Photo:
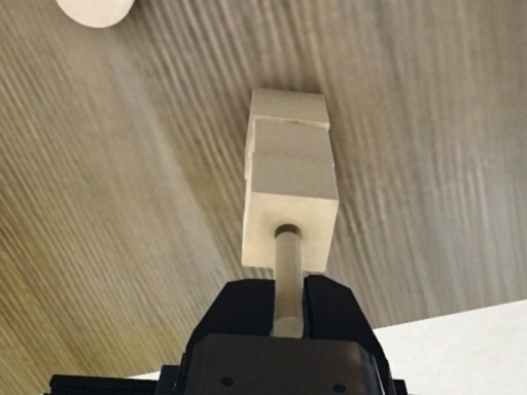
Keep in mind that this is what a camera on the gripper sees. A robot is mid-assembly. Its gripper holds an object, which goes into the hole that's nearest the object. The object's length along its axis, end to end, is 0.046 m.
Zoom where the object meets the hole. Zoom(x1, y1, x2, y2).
zoom(200, 180, 350, 330)
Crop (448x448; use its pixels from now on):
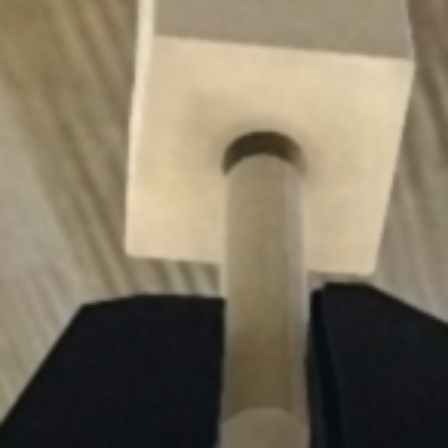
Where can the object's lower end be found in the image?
(263, 187)
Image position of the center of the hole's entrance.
(264, 166)
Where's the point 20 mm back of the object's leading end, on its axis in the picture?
(263, 285)
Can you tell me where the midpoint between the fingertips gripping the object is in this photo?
(262, 391)
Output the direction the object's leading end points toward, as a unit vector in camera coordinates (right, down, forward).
[0.03, -0.42, 0.91]
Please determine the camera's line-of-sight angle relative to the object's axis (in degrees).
29
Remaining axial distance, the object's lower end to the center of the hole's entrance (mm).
4.2 mm
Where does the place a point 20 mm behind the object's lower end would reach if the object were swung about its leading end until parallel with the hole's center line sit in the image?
(270, 310)
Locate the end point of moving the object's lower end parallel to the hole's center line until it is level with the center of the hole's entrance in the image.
(261, 164)
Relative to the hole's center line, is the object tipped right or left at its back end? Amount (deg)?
1° left
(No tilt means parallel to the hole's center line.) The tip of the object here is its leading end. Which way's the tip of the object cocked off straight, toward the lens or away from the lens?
Away
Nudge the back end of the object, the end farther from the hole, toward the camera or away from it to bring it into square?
Away from it
